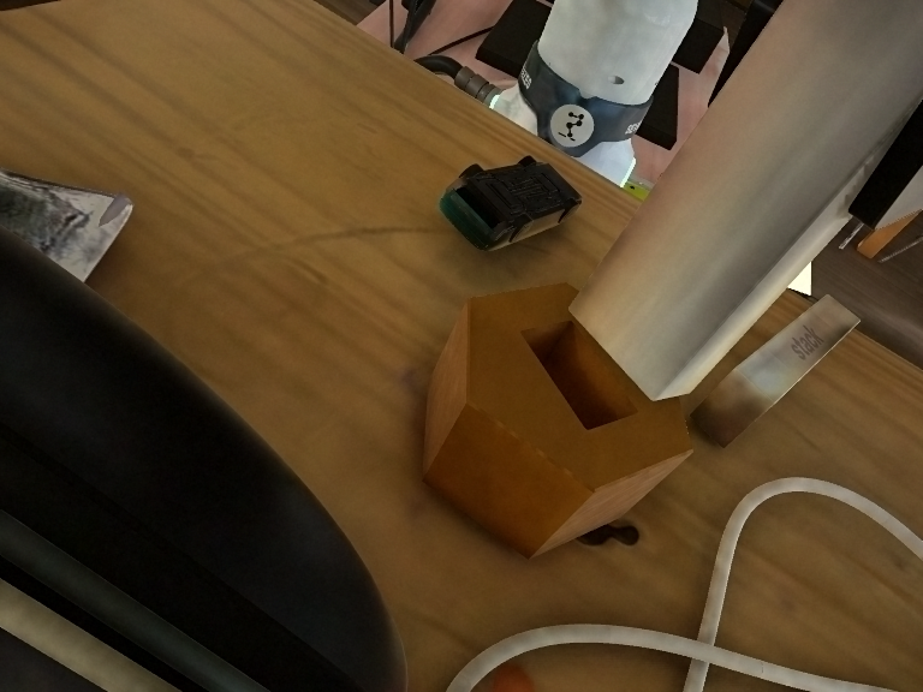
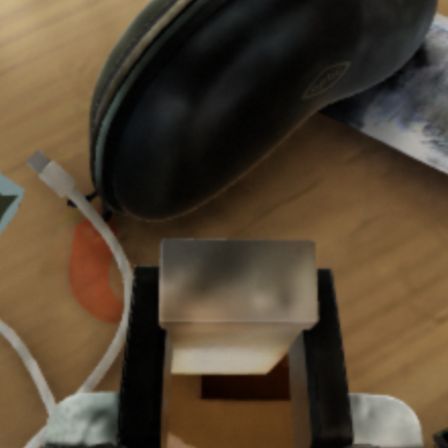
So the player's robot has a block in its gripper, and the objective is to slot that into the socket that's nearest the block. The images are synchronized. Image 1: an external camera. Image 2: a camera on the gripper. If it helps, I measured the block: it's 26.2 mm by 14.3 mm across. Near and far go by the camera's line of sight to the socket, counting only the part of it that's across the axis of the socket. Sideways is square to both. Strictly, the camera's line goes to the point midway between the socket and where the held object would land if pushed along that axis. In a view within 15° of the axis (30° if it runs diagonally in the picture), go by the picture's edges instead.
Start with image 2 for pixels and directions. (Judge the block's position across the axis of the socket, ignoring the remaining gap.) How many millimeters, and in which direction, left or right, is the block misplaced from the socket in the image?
6.9 mm, left

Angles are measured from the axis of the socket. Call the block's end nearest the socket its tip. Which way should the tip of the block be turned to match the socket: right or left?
Right

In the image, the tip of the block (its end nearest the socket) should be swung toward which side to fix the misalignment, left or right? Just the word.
right

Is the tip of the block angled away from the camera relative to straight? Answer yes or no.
yes

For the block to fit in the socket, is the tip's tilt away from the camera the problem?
Yes

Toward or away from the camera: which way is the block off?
Away from the camera

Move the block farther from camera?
No

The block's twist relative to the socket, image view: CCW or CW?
CCW
